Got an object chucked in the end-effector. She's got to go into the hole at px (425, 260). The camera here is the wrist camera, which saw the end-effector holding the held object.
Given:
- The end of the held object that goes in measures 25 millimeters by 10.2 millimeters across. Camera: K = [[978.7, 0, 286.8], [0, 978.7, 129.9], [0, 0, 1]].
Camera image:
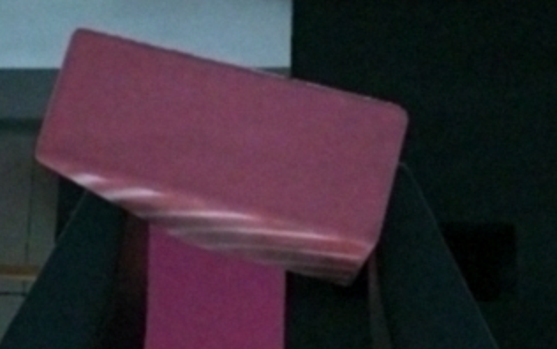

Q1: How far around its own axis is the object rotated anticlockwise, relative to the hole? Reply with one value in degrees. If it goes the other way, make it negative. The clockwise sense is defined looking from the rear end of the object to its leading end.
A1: -13

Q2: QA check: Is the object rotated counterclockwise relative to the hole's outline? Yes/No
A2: No

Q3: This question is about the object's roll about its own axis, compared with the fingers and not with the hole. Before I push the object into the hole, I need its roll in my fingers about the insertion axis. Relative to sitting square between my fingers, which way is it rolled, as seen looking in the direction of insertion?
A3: Clockwise

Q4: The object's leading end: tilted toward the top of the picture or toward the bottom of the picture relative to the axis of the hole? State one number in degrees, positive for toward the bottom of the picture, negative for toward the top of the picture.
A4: 0

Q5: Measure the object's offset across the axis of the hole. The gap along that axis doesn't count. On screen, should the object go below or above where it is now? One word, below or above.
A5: below

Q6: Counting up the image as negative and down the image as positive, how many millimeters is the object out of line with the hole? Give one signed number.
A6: -4.2 mm

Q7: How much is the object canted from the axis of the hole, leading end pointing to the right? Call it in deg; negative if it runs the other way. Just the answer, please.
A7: 0

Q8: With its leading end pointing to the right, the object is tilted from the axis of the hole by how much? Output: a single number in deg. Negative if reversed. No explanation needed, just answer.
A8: 0

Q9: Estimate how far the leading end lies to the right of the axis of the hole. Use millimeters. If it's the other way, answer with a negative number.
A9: -21.6

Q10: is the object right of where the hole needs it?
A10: no

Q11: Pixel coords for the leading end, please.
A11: (275,230)

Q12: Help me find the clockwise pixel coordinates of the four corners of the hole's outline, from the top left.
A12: (334,219), (515,223), (517,302), (333,298)

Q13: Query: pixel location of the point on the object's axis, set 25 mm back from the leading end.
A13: (264,211)

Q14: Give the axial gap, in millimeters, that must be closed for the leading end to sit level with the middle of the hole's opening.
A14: Can't tell exactly from nearly end-on: about 0 to 4 mm. A side view would settle it.

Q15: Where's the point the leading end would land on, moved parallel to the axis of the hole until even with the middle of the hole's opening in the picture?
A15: (276,231)

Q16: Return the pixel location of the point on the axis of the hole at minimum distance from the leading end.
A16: (426,259)
